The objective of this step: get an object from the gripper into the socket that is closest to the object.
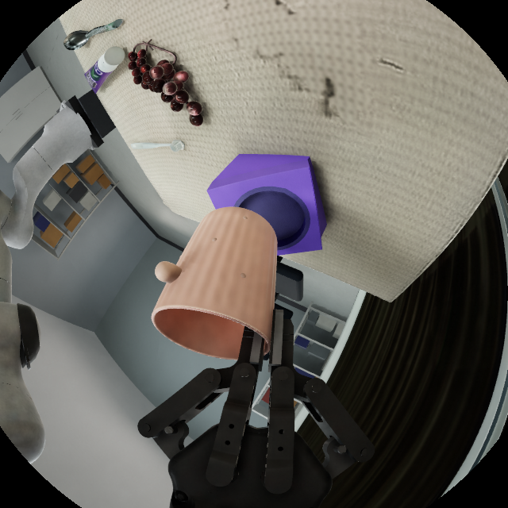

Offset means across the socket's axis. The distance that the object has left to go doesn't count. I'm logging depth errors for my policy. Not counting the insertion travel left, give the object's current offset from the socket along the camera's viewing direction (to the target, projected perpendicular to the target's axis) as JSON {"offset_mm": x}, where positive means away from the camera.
{"offset_mm": -10}
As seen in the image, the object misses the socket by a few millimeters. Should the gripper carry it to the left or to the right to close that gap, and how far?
To the right, 30 mm
